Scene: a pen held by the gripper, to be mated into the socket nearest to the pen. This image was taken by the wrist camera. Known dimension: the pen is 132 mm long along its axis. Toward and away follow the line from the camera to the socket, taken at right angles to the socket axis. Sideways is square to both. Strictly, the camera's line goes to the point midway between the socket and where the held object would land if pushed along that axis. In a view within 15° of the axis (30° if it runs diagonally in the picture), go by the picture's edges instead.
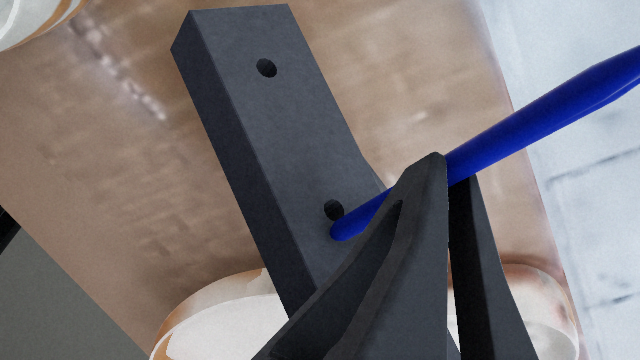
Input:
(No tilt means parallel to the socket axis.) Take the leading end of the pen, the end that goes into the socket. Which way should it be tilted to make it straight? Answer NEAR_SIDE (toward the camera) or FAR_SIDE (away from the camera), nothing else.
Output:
NEAR_SIDE
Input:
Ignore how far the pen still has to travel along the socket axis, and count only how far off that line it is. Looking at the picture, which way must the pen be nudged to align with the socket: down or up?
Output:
Up
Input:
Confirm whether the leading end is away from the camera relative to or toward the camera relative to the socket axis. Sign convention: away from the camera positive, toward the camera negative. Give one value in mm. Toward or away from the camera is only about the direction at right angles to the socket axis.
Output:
-5.4
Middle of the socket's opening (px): (334, 210)
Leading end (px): (336, 233)
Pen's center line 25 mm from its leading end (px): (371, 213)
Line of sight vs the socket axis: 38°
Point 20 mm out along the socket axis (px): (364, 190)
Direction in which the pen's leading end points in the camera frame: [-0.42, 0.33, 0.84]
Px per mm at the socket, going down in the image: 2.7
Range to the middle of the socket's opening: 20.1 cm
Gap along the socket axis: 1.0 mm
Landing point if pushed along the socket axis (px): (335, 233)
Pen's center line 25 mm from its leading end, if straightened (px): (376, 209)
